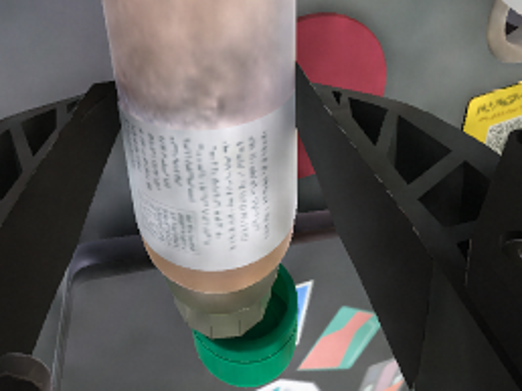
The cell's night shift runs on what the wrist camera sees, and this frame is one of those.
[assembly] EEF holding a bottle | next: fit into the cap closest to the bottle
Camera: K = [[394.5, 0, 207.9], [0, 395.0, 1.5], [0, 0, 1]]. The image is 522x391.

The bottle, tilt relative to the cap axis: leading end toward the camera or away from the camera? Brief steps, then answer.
Leading end at (222, 285)
50 mm back along its center line: (212, 171)
If it were straight, that would be at (212, 165)
The difference has a component of 6.0 px toward the camera
At about 1.95 px/mm, that's 6.0 / 1.95 = 3.1 mm
Its tail end leans asin(3.1 / 50) = 4° that way, so its leading end points away from the camera
Answer: Away
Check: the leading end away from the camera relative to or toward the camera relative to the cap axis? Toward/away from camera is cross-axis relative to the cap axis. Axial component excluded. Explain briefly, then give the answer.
Leading end at (222, 285), cap at (242, 292)
Gap along the axis ≈ 6.6 mm
Pushed straight in, it lands at (223, 300)
Its miss has a component of 6.5 px toward the camera
Scale that way ≈ 2.6 px/mm
Offset = 6.5 / 2.6 = 2.5 mm
Answer: Toward
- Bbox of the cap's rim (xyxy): [196, 253, 288, 340]
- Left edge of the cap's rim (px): (196, 295)
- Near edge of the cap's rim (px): (247, 341)
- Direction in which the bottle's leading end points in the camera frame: [0.07, 0.95, 0.29]
